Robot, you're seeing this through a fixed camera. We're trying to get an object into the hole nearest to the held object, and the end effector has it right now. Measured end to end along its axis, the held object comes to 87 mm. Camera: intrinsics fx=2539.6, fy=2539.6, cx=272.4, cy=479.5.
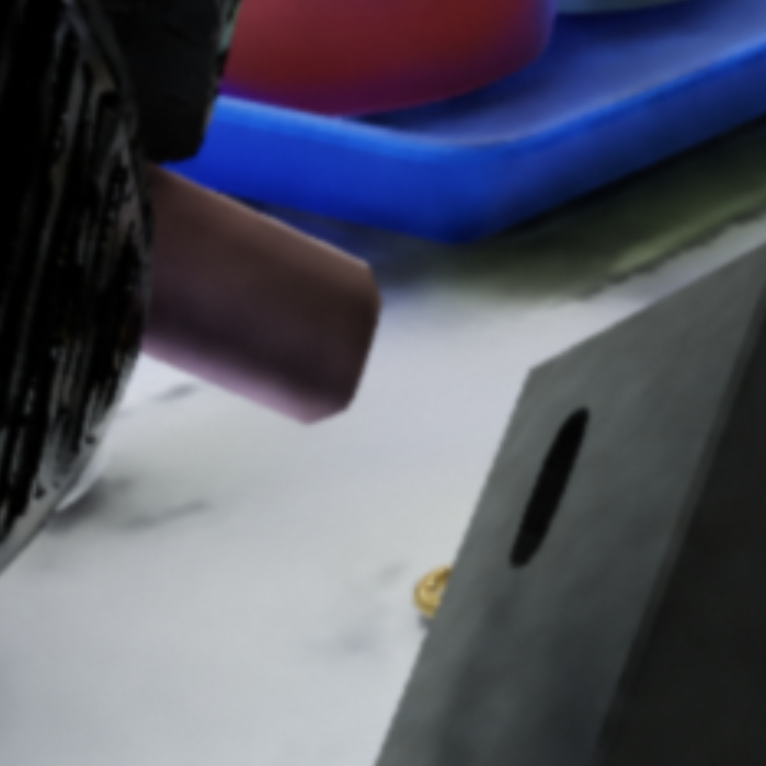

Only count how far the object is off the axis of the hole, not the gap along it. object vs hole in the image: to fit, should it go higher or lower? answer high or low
low
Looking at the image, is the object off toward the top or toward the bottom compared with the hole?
It's off toward the top of the image.
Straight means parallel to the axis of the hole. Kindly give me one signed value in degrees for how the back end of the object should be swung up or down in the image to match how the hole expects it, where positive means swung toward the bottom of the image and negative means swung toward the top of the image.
-3°
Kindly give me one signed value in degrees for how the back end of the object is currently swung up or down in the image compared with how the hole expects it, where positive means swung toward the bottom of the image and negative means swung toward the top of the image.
+3°
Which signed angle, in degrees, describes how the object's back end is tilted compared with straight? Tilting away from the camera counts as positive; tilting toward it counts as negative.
-9°
